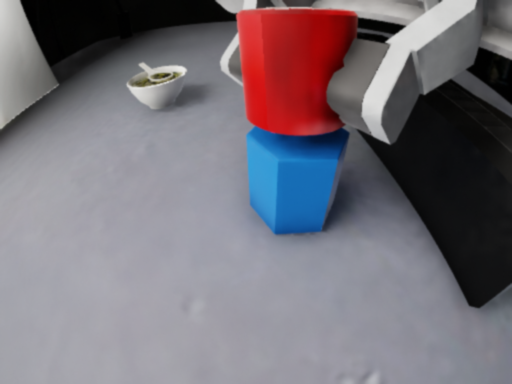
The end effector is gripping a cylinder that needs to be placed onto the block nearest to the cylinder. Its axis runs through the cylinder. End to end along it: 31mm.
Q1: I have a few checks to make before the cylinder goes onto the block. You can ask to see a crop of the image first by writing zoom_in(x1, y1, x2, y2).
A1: zoom_in(190, 0, 410, 220)
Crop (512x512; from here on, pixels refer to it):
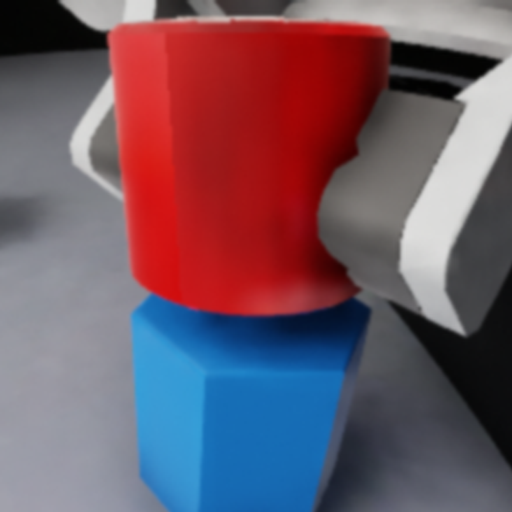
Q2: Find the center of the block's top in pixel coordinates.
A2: (255,306)
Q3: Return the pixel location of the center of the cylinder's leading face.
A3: (251,263)
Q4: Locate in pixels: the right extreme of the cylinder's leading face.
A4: (371,270)
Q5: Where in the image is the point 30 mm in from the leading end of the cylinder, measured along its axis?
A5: (248,25)
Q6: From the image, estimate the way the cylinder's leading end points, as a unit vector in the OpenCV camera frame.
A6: [0.07, 0.76, 0.65]
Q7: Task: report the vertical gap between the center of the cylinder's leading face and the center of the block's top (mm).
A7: 6.1 mm
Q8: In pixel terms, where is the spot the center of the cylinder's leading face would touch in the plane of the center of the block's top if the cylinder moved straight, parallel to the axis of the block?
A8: (248,303)
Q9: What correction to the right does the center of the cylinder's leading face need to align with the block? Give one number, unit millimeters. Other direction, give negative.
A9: +1.0
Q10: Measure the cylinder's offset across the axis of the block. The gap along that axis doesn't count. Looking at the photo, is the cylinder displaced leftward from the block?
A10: Yes
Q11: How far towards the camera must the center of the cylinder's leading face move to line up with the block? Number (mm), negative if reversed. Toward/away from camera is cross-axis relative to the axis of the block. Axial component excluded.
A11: +0.6
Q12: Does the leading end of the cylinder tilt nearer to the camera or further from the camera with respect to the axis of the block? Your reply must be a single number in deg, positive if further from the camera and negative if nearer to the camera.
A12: -3
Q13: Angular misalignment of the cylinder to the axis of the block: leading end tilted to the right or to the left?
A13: Right
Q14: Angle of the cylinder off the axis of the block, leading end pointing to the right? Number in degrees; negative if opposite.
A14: +3
